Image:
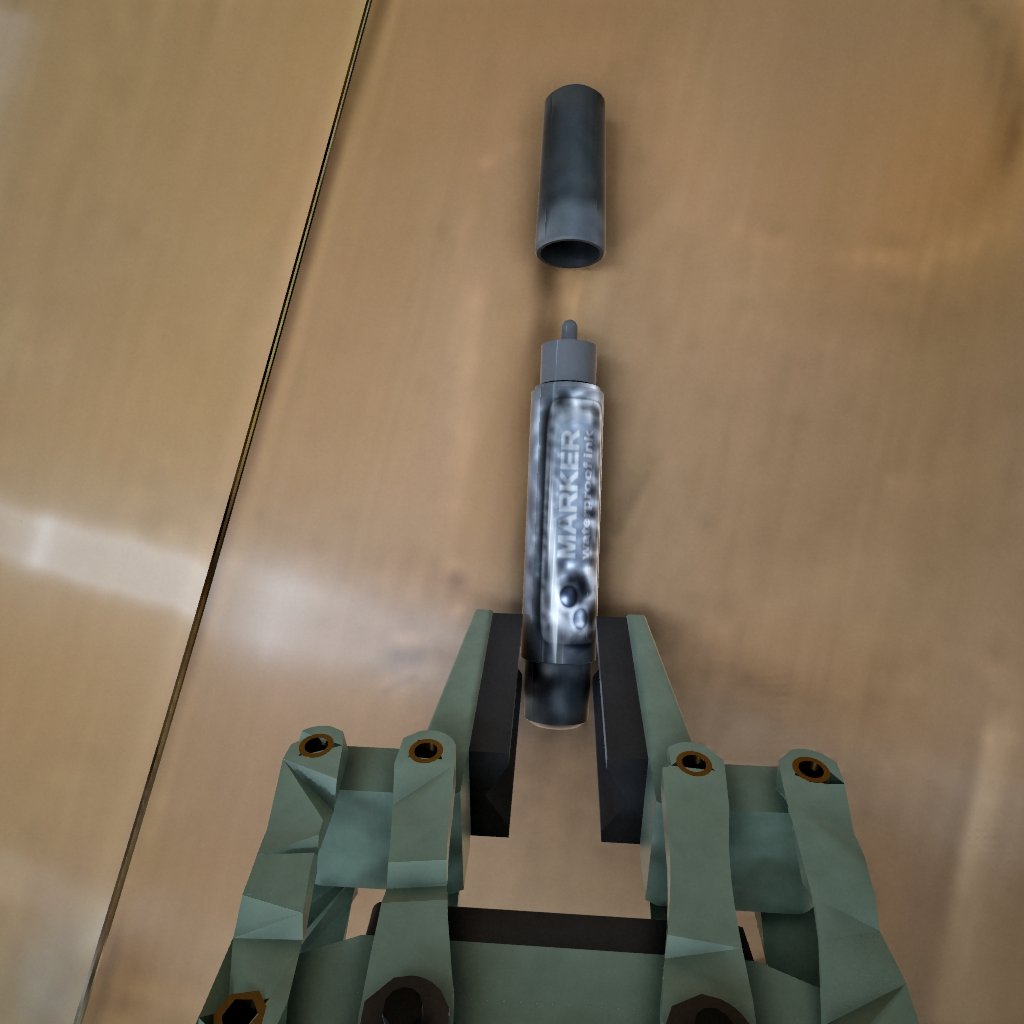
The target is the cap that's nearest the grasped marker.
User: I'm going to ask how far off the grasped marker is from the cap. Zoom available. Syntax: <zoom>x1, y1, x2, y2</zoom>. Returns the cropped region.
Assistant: <zoom>390, 210, 750, 570</zoom>
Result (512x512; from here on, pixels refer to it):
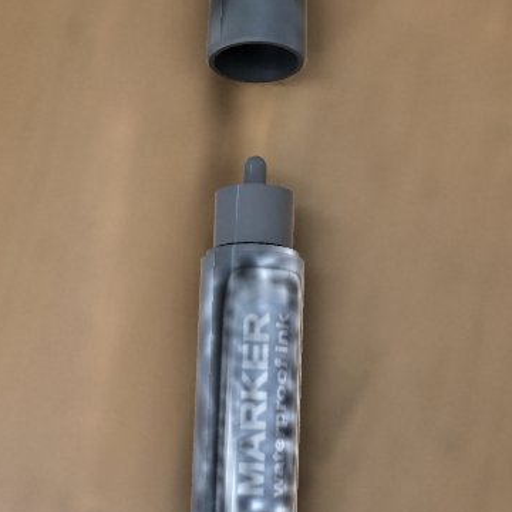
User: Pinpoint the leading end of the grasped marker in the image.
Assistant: (256, 156)
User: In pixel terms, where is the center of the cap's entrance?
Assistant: (256, 63)
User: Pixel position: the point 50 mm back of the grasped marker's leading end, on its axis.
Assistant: (246, 425)
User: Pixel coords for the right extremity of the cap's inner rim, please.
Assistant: (299, 63)
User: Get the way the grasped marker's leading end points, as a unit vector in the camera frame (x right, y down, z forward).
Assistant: [0.04, -1.00, 0.04]
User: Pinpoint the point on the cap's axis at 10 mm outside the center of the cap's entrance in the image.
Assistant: (254, 114)
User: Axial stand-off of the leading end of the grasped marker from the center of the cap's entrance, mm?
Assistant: 19.2 mm
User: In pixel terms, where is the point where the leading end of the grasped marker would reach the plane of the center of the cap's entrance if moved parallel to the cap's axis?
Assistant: (259, 55)
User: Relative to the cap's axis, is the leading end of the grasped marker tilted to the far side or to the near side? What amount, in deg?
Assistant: near side, 2 degrees
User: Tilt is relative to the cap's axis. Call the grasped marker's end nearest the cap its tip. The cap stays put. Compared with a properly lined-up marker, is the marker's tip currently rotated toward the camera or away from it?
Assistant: The tip is rotated 2° toward the camera.
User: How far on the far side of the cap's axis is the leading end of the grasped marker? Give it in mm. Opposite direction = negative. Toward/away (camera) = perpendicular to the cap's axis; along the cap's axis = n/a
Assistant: -3.0
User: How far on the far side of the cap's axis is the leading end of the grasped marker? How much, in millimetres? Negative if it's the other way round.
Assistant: -3.0
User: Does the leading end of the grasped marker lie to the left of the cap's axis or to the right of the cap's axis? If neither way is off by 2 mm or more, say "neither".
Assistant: neither
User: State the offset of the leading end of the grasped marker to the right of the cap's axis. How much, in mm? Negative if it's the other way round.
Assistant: 0.5
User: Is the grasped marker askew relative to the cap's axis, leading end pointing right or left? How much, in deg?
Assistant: 0 degrees
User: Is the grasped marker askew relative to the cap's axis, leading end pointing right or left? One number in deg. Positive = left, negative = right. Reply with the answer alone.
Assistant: 0
